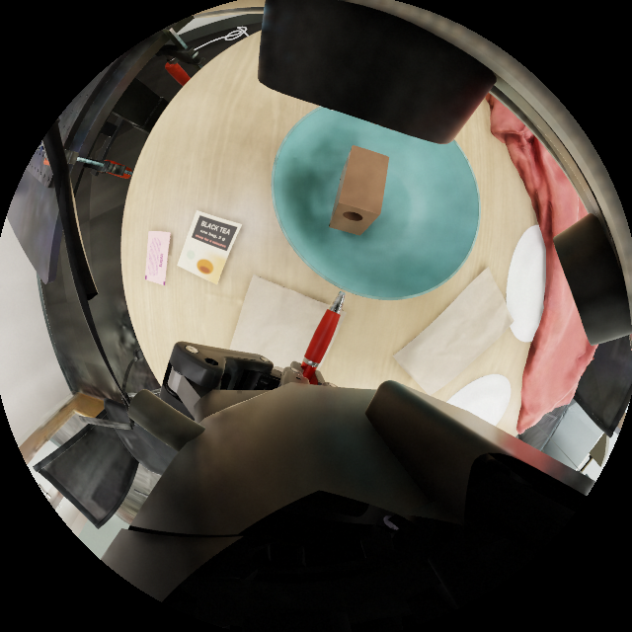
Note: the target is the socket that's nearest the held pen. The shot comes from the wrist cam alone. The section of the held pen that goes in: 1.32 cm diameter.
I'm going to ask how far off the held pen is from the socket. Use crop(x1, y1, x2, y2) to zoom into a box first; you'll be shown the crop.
crop(250, 170, 430, 350)
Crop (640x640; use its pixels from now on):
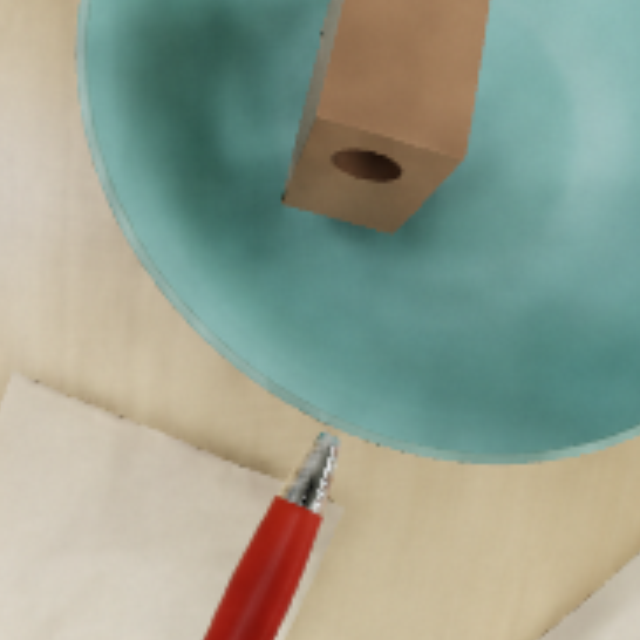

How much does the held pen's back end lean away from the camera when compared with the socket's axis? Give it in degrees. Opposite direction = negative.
+1

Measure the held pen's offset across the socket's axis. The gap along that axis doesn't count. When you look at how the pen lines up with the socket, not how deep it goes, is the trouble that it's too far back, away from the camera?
Yes

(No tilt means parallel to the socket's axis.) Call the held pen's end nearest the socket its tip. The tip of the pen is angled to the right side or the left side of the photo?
It is angled to the right side.

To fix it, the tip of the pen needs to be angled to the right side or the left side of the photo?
It needs to be angled to the left side.

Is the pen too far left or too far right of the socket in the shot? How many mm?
Right, 4.6 mm

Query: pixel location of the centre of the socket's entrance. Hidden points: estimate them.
(366, 165)

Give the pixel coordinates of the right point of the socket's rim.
(402, 174)

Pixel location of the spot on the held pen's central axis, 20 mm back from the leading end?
(289, 528)

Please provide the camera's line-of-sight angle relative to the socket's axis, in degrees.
66

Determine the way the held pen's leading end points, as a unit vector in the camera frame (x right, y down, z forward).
[0.41, -0.91, -0.07]

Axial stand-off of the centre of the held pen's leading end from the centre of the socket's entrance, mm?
55.2 mm

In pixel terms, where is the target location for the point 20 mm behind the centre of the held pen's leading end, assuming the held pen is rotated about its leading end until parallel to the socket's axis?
(308, 535)

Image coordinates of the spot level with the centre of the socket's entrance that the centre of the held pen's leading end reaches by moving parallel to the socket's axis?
(387, 176)

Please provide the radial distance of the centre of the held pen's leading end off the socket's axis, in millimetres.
5.5
